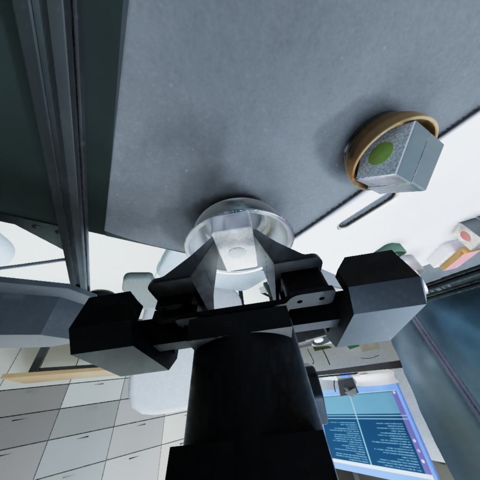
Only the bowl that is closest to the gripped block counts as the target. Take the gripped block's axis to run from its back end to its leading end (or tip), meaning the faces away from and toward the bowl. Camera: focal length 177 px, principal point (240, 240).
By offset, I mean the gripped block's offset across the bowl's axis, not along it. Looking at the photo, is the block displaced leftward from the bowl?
Yes
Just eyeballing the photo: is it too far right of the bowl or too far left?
It's too far left.
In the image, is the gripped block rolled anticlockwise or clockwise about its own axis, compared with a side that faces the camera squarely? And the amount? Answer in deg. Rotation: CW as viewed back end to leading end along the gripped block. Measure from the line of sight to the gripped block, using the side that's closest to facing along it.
5° anticlockwise
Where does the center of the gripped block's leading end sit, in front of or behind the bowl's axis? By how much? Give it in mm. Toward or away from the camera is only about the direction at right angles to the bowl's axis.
26.4 mm in front
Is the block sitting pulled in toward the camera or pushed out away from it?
Pulled in toward the camera, 26.4 mm.
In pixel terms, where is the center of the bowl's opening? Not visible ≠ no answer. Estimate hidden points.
(239, 249)
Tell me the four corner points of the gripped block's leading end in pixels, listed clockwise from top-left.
(210, 216), (249, 209), (254, 252), (226, 256)
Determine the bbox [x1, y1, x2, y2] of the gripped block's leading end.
[210, 209, 254, 256]
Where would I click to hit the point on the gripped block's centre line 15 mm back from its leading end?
(237, 248)
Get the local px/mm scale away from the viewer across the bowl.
0.5
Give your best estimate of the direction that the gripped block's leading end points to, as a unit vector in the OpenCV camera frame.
[-0.10, -0.78, 0.62]
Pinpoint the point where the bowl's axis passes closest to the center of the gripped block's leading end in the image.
(240, 250)
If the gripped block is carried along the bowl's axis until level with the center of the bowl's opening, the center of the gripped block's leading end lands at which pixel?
(235, 235)
